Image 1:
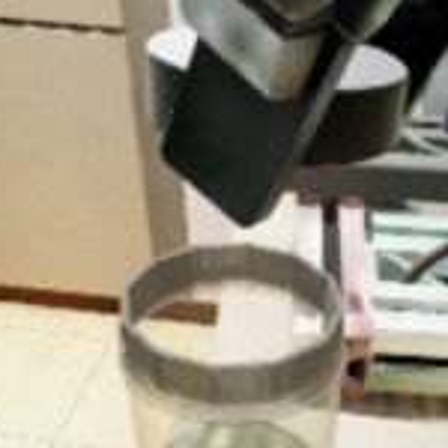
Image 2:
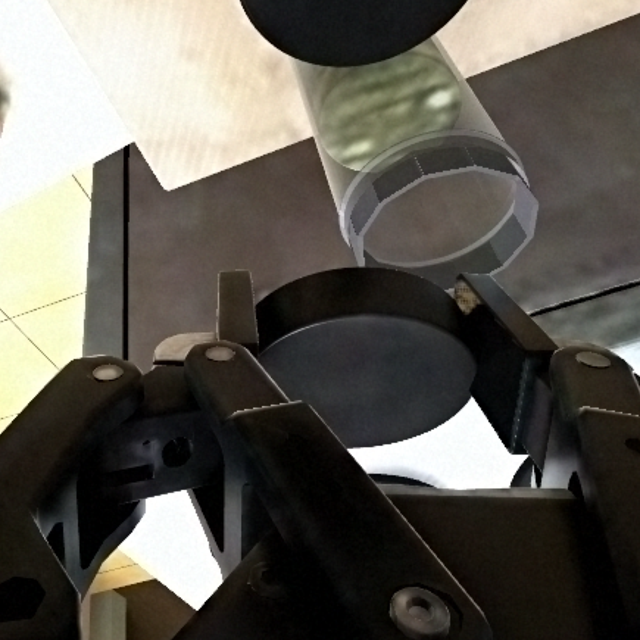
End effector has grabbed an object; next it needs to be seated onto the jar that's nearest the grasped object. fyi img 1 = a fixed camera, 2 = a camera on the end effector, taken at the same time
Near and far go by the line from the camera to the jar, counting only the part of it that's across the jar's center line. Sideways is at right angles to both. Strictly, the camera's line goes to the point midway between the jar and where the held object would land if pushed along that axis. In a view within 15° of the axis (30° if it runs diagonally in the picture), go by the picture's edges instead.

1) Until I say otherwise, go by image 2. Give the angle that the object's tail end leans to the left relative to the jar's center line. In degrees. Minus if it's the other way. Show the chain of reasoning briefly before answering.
Leading end at [349, 341]
10 mm back along its center line: [355, 379]
If it were straight, that would be at [359, 379]
The difference has a component of 4.2 px to the left
At about 4.65 px/mm, that's 4.2 / 4.65 = 0.9 mm
Its tail end leans asin(0.9 / 10) = 5° that way, so its leading end points to the right
So: 5

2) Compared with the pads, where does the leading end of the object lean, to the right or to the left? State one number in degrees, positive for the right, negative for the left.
0
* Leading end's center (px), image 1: [275, 122]
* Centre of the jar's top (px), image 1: [233, 298]
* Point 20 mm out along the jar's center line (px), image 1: [231, 202]
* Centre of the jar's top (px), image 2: [445, 236]
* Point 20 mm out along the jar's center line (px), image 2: [475, 298]
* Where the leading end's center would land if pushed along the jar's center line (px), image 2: [327, 267]
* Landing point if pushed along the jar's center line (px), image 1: [273, 228]

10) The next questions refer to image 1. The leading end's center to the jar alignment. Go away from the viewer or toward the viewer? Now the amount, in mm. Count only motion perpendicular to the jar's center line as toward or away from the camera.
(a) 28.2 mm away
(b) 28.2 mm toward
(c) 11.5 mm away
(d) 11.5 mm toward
b

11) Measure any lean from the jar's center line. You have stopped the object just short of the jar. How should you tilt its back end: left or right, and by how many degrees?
Left, 2°

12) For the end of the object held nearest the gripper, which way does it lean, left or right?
right
